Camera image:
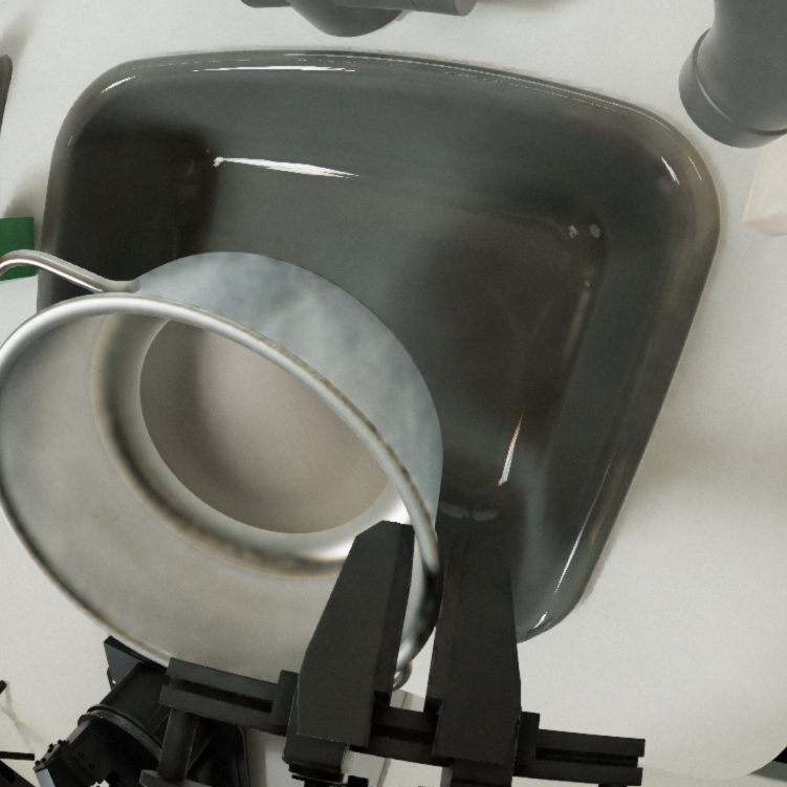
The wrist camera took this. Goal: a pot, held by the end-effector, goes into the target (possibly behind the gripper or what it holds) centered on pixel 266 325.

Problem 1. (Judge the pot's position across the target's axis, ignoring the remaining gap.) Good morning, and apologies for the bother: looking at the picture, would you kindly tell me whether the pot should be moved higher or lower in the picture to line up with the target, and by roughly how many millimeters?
Higher, by 28.7 mm
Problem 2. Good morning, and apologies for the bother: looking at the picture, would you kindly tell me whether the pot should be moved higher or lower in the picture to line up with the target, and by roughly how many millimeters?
Higher, by 28.7 mm
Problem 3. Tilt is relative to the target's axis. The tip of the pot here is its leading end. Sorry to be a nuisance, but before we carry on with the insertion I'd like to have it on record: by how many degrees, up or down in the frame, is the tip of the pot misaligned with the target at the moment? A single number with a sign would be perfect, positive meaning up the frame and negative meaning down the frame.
+17°
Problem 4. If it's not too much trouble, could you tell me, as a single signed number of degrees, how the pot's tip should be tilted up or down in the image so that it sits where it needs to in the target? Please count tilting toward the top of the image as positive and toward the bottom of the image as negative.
-17°
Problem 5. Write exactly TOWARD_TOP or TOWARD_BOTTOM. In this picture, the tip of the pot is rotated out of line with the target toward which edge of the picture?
TOWARD_TOP
